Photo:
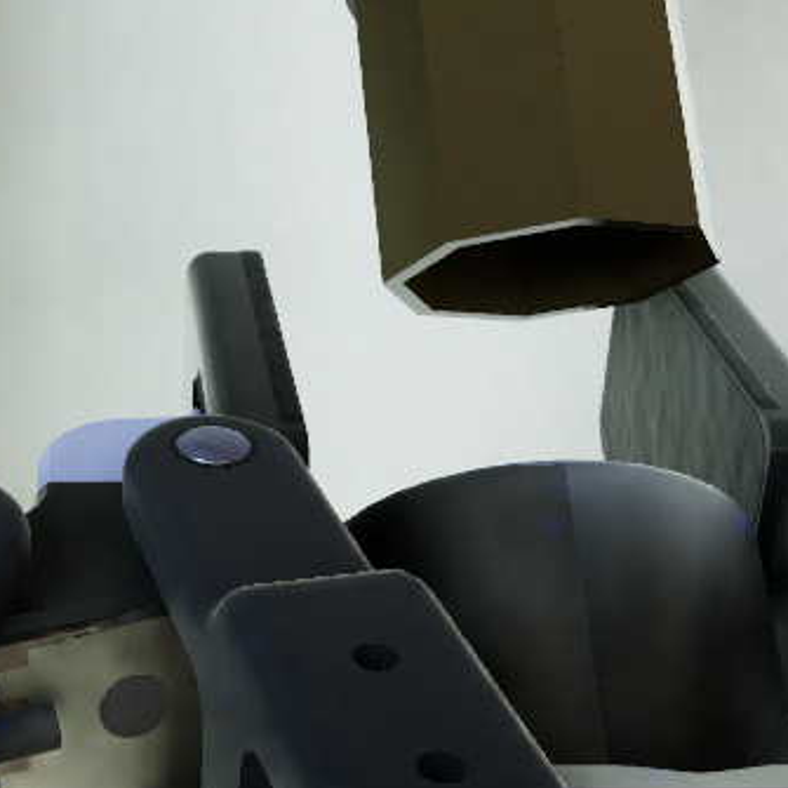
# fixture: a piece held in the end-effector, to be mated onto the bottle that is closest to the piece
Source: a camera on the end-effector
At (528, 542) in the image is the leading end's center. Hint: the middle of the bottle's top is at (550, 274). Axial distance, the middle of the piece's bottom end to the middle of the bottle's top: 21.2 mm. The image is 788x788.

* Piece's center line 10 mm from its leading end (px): (546, 675)
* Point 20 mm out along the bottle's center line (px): (583, 529)
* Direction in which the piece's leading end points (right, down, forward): [0.01, -0.86, 0.51]
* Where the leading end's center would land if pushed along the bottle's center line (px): (495, 265)
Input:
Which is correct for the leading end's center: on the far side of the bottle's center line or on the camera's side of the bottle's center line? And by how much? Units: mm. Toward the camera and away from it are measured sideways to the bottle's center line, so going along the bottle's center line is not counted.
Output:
4 mm to the camera's side
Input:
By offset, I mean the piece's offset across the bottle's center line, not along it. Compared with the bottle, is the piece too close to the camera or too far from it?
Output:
Too close
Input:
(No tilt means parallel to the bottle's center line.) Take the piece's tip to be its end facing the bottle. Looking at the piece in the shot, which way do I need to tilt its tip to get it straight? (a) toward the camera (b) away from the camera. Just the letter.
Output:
a
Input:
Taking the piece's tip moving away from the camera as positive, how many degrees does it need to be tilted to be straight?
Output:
-13°
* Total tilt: 13°
